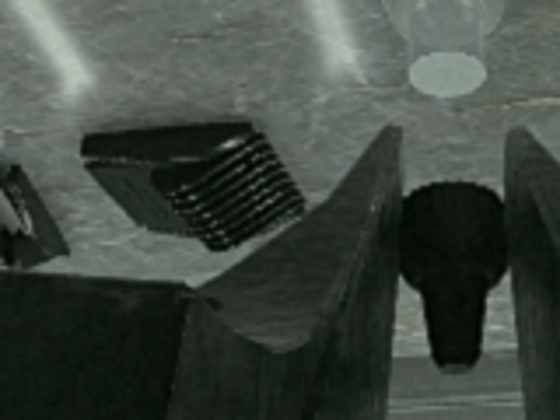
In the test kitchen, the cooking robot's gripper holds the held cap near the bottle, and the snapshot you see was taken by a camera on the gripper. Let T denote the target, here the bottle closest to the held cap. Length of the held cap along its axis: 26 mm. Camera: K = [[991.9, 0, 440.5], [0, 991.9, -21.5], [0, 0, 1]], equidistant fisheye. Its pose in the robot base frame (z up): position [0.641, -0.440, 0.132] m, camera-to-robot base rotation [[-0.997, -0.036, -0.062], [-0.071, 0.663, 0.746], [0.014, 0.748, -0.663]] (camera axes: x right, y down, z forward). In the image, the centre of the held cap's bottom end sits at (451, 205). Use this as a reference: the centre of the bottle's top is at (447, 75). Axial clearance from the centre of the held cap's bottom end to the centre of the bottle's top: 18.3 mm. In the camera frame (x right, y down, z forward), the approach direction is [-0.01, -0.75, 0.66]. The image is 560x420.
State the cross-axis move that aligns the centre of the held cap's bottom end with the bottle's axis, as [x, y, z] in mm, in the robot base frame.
[0.9, -7.3, 0.0]
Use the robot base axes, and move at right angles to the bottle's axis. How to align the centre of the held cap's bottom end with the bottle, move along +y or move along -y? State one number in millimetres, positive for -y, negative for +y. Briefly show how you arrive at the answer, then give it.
Move right ≈ -0.3 mm, along [-1.00, -0.09, 0.00]
Move to the far side ≈ -7.4 mm, along [-0.09, 1.00, 0.00]
y: -0.3 × -0.09 + -7.4 × 1.0 = -7.4 mm
Answer: 7.4
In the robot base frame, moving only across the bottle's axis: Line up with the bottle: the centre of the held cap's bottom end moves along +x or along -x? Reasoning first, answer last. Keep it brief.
Move right ≈ -0.3 mm, along [-1.00, -0.09, 0.00]
Move to the far side ≈ -7.4 mm, along [-0.09, 1.00, 0.00]
x: -0.3 × -1.0 + -7.4 × -0.09 = 1.0 mm
Answer: +x
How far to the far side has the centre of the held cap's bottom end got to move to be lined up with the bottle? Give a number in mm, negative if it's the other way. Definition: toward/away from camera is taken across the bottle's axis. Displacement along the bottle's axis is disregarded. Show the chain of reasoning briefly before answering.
Leading end at (451, 205), bottle at (447, 75)
Gap along the axis ≈ 18.3 mm
Pushed straight on, it lands at (449, 102)
Its miss has a component of 27.7 px to the far side
Scale that way ≈ 3.74 px/mm
Offset = 27.7 / 3.74 = 7.4 mm
Answer: -7.4
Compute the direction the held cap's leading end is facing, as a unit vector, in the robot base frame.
[0.00, 0.00, -1.00]
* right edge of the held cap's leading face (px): (504, 203)
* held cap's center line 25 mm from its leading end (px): (456, 366)
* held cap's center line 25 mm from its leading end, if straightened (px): (455, 366)
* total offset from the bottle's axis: 7.4 mm
